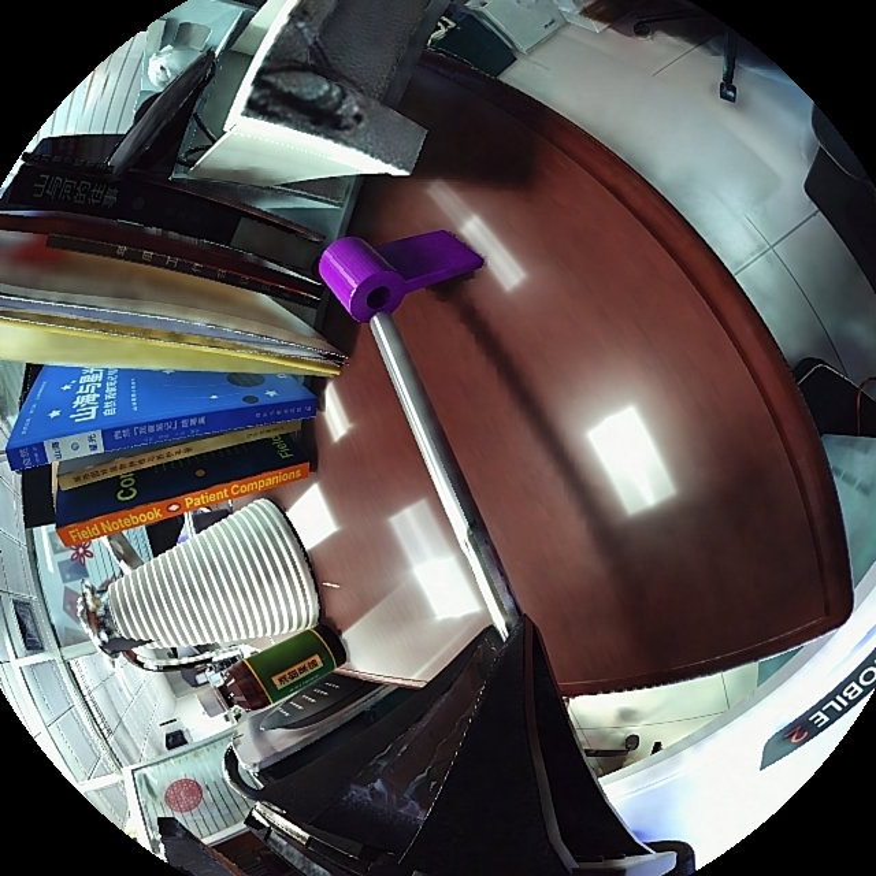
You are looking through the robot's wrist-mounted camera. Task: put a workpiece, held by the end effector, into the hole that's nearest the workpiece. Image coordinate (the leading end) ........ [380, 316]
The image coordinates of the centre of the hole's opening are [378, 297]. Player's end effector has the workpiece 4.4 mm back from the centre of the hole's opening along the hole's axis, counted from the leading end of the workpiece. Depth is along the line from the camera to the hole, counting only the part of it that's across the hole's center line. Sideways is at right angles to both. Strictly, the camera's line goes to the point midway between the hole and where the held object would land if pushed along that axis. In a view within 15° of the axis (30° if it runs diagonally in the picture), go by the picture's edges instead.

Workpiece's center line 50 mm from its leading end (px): [424, 421]
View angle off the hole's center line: 46°
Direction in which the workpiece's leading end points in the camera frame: [-0.38, -0.88, 0.30]
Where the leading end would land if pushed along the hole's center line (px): [375, 310]
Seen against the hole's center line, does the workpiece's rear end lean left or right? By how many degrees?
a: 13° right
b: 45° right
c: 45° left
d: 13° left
d
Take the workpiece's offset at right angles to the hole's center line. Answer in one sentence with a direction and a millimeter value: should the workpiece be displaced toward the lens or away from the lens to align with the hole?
It should be displaced 5 mm toward the lens.
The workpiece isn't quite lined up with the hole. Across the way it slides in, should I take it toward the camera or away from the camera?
toward
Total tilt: 13°
